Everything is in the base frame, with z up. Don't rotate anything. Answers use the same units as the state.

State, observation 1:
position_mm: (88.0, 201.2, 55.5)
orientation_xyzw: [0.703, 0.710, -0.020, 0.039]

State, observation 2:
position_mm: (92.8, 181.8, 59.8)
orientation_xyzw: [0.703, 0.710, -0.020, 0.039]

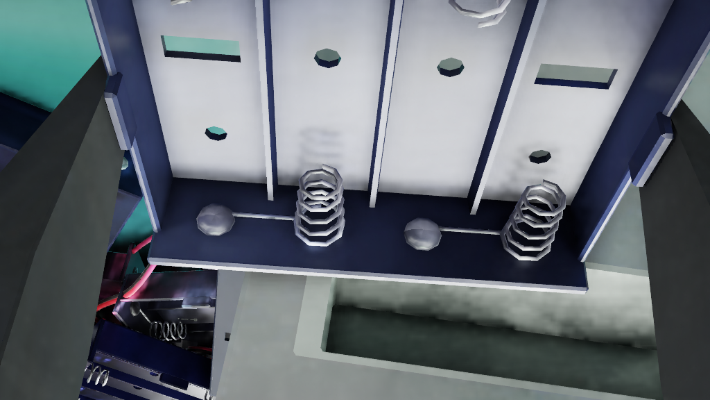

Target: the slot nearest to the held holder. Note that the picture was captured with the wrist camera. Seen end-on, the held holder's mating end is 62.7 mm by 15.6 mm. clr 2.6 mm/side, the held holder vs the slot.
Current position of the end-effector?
(92.8, 181.8, 59.8)
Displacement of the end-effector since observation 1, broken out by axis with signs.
(4.8, -19.4, 4.3)
